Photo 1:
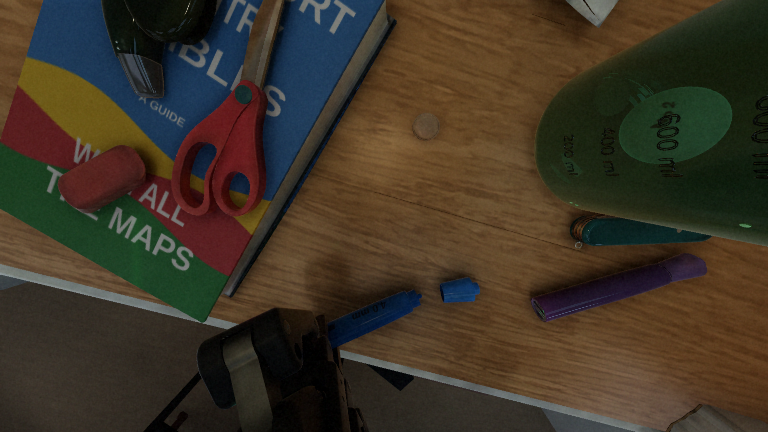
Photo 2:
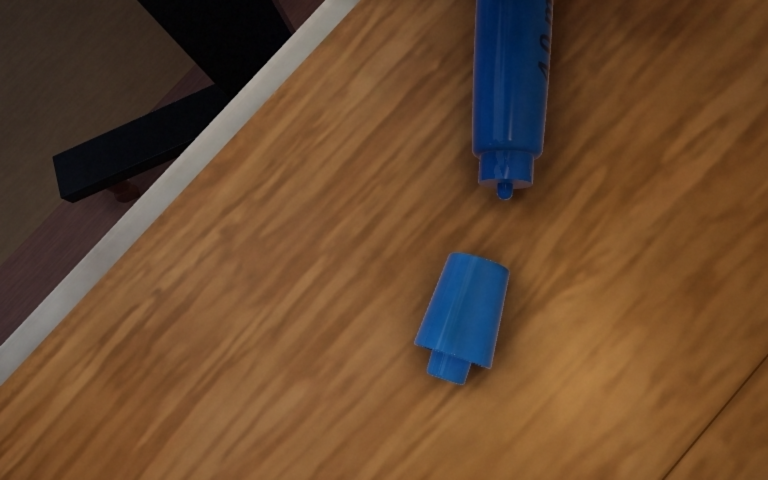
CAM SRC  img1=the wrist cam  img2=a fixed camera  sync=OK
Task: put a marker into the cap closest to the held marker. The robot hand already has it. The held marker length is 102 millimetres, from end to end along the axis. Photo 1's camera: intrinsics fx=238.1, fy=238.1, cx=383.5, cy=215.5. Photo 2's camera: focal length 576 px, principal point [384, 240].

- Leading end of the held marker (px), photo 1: [421, 294]
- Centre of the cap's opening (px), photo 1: [441, 292]
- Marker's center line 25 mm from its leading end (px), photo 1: [391, 308]
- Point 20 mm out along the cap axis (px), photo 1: [415, 296]
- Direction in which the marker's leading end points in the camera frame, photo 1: [0.92, -0.38, 0.07]
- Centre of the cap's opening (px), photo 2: [479, 262]
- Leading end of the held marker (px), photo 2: [504, 200]
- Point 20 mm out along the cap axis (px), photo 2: [503, 182]
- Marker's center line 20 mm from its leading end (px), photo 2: [508, 115]
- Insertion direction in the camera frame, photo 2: [-0.31, 0.94, -0.17]
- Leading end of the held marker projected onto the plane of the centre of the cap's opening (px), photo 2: [485, 263]
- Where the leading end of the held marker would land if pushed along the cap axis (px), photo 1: [442, 292]

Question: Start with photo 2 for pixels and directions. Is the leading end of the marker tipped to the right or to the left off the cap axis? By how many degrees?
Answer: Right, 13°

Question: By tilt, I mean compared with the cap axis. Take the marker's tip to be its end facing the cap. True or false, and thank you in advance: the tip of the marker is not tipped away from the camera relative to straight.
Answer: False

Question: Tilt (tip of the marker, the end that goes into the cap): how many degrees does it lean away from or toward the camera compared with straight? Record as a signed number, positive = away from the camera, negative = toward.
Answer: 7°

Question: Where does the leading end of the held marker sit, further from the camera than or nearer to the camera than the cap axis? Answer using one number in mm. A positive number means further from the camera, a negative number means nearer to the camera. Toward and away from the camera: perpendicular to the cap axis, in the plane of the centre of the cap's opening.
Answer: -2

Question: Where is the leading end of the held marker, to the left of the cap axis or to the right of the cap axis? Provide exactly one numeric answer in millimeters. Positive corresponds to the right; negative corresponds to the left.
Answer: +1

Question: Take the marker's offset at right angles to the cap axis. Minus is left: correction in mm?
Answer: -1 mm
